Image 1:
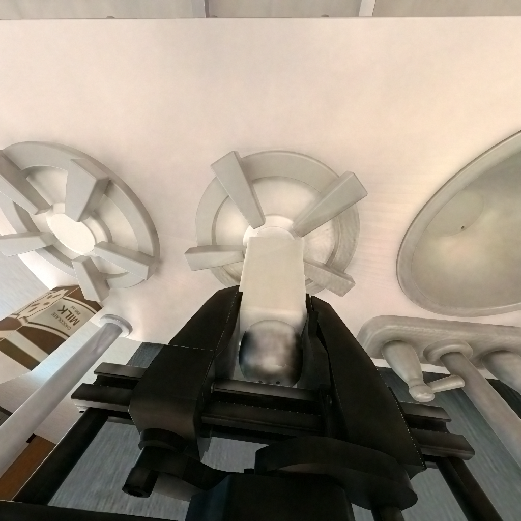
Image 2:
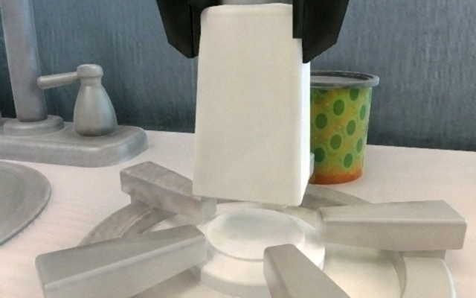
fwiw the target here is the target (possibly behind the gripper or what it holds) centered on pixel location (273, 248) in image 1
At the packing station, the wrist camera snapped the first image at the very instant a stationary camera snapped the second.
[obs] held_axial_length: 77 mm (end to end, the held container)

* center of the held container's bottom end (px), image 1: [272, 259]
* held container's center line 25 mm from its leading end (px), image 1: [271, 284]
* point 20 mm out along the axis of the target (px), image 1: [272, 261]
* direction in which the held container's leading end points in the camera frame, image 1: [0.09, -0.58, 0.81]
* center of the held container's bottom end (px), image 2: [255, 184]
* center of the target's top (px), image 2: [255, 230]
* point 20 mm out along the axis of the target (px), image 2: [255, 178]
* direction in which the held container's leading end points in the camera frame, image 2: [-0.01, 0.97, 0.24]
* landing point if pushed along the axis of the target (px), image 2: [254, 230]
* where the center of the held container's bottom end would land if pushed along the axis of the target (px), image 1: [273, 247]

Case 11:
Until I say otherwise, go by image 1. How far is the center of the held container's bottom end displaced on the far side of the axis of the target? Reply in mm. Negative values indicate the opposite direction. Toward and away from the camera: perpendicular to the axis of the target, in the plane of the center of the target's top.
-1

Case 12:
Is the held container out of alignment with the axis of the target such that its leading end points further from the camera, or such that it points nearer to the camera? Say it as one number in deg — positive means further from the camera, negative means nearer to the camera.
-4

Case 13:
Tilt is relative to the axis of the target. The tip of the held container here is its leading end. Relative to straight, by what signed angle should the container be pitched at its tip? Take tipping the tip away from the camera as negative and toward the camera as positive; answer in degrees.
-4°

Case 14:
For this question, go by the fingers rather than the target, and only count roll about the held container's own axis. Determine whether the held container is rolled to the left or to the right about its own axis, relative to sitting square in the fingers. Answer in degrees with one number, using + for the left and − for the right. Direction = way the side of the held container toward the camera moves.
1

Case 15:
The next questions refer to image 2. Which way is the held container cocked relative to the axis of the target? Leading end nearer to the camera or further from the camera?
nearer

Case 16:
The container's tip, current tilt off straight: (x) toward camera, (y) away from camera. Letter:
x
